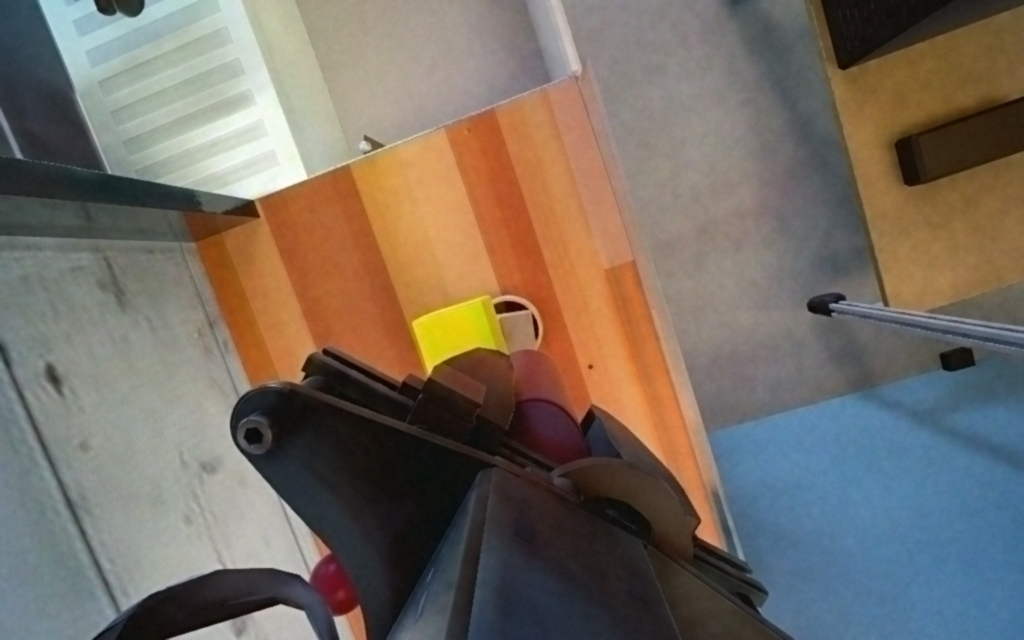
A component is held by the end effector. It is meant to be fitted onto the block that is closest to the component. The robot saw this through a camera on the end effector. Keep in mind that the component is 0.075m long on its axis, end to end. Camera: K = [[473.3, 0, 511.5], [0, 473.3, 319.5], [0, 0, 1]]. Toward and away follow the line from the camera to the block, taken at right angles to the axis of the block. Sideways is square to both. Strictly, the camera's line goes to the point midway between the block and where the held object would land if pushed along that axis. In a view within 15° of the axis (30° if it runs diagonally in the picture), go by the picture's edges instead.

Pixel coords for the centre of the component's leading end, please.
(527, 383)
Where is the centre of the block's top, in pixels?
(469, 384)
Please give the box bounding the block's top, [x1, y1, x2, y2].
[409, 299, 528, 465]
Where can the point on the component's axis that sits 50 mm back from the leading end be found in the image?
(529, 433)
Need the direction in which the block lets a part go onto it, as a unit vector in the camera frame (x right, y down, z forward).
[0.08, -0.13, 0.99]
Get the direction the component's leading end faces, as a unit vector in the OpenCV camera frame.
[0.02, -0.13, 0.99]
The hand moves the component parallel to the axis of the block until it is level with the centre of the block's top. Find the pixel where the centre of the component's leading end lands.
(527, 381)
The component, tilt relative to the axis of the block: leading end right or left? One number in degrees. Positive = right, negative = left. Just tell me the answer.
-3
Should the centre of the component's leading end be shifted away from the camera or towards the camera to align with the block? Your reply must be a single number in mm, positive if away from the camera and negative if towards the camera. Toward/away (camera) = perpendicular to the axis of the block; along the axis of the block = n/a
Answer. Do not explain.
+9.6
